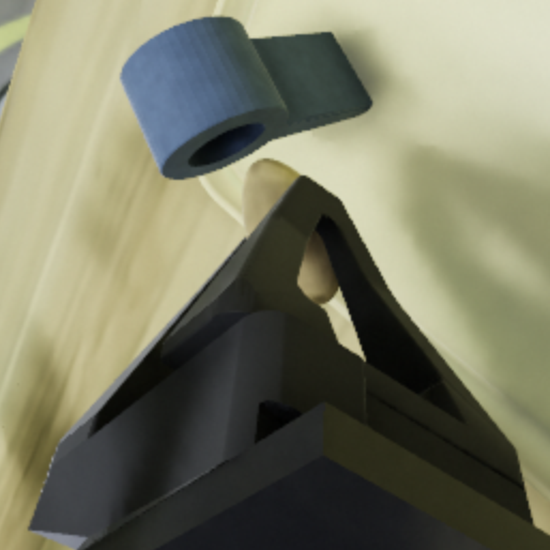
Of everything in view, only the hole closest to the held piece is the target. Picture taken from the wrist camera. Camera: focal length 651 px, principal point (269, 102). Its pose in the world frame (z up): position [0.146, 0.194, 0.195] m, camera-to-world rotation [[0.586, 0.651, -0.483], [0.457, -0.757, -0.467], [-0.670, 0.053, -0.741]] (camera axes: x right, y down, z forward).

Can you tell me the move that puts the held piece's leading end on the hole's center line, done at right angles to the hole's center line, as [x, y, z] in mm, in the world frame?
[-2.3, -7.8, -0.2]

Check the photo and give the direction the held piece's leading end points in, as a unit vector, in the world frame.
[-0.95, 0.30, 0.02]

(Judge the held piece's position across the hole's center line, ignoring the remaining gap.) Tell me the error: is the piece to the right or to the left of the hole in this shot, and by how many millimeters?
To the right, 6 millimeters

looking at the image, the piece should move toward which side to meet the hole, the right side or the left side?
the left side

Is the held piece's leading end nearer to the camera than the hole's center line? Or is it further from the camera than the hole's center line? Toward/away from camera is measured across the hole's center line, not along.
Nearer

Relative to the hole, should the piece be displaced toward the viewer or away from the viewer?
Away from the viewer

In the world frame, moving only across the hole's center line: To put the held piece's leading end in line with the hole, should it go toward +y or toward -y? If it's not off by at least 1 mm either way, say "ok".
-y

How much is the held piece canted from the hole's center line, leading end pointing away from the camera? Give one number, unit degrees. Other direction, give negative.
-1.8

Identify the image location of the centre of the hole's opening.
(226, 145)

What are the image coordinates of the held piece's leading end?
(257, 160)

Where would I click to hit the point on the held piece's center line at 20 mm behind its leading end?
(289, 225)

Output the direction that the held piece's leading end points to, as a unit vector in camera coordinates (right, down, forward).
[-0.44, -0.85, 0.31]

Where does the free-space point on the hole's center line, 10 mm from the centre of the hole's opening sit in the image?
(241, 175)

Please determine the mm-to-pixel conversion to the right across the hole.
3.4

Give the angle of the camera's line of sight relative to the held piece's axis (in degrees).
76.3

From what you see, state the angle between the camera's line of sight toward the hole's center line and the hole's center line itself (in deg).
72.1

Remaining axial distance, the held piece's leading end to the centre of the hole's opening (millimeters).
10 mm

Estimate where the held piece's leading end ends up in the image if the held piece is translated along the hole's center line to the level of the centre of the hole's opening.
(242, 130)
